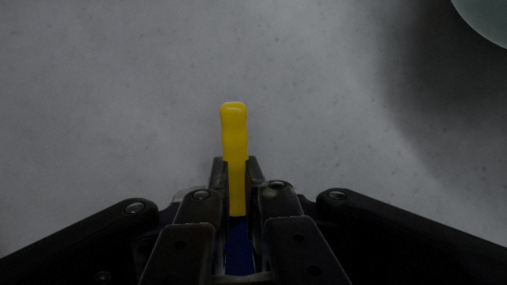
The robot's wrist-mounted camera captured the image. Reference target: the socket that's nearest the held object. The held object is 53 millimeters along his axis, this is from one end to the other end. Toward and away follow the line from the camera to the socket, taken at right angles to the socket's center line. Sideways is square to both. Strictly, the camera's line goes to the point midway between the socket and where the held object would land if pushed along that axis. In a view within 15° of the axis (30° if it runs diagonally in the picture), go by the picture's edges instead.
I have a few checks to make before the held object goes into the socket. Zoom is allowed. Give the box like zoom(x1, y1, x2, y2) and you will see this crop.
zoom(130, 115, 300, 285)
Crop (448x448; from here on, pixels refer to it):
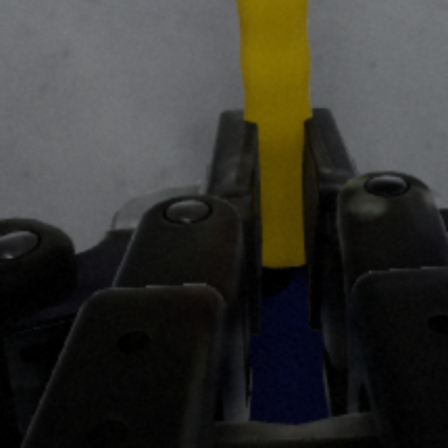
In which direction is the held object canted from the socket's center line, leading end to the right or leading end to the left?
Left
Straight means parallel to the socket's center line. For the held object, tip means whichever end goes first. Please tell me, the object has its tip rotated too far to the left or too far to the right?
Too far to the left.
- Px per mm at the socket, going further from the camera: 3.7
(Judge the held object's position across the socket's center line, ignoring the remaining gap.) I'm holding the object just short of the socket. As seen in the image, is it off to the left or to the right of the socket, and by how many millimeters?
To the right, 6.1 mm
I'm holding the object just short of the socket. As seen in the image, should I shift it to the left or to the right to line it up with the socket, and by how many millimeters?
To the left, 6.1 mm
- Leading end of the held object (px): [284, 256]
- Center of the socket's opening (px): [253, 269]
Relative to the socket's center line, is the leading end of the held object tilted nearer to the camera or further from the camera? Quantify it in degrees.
Nearer, 8°
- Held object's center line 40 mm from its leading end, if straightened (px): [209, 75]
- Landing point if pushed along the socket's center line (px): [287, 262]
